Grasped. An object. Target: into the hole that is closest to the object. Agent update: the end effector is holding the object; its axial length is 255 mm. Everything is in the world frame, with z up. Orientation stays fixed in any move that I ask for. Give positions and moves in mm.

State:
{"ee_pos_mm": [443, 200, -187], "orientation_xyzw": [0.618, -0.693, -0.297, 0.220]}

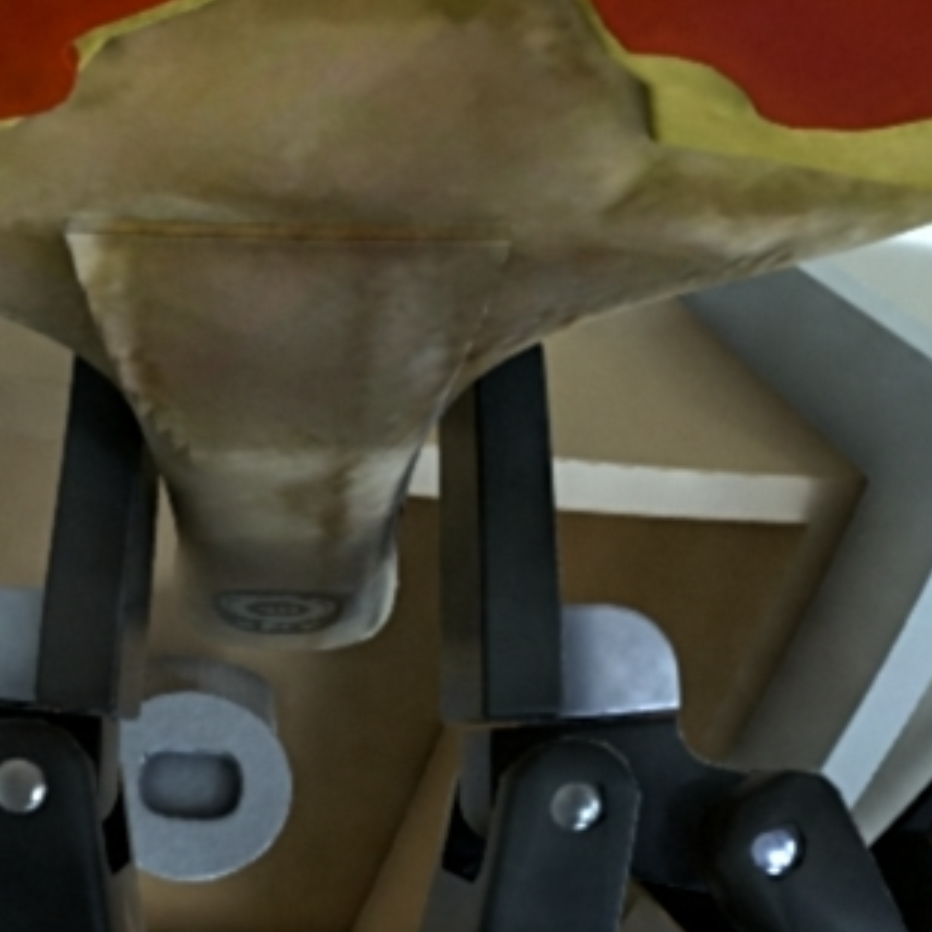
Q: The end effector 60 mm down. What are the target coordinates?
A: [443, 200, -247]
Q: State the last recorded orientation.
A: [0.618, -0.693, -0.297, 0.220]
